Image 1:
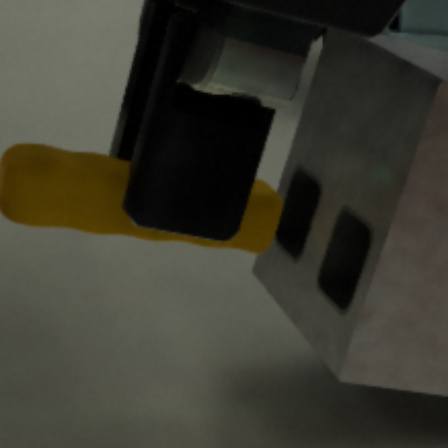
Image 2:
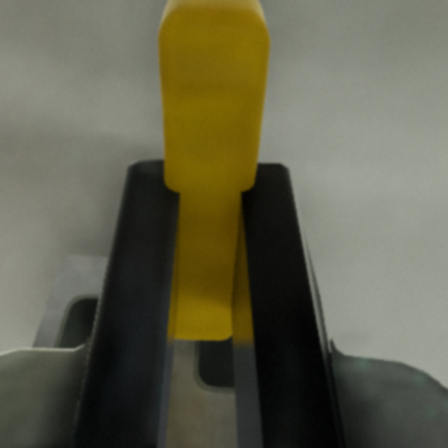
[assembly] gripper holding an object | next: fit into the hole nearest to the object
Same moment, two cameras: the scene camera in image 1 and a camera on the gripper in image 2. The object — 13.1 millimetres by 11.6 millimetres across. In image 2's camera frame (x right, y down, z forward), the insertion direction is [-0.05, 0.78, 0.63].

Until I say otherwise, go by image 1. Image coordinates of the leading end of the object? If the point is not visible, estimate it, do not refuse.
[272, 218]

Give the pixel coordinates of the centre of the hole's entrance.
[297, 213]

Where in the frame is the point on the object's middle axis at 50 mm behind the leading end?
[12, 181]

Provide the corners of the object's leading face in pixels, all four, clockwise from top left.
[271, 181], [289, 198], [273, 256], [256, 236]

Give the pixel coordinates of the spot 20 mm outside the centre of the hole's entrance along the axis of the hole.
[204, 195]

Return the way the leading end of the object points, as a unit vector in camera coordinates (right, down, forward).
[0.91, 0.13, 0.39]

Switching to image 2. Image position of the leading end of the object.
[200, 315]

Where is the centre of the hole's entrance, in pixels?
[240, 344]

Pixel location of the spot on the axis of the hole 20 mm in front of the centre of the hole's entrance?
[252, 271]

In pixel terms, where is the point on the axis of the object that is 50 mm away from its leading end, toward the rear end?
[212, 19]

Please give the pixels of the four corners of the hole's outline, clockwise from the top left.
[201, 303], [278, 308], [286, 391], [197, 385]

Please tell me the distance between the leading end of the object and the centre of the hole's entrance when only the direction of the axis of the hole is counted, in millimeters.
8.2 mm

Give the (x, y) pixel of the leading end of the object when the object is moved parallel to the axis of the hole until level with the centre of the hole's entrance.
[199, 342]

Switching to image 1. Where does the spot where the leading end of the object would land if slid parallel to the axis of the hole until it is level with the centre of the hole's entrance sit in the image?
[310, 225]

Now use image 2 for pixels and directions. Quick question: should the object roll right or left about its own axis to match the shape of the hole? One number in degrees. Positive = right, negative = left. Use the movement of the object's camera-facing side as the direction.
0

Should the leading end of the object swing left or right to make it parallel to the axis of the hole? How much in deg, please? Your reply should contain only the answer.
Left, 1 deg

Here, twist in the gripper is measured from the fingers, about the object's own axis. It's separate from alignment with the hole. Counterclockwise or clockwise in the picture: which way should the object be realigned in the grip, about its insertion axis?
counterclockwise

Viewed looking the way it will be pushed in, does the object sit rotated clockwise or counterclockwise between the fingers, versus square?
clockwise

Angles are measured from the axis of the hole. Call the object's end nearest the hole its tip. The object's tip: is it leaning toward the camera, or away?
toward

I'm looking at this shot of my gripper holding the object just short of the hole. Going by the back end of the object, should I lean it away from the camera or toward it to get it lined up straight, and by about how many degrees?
Toward the camera, 2°
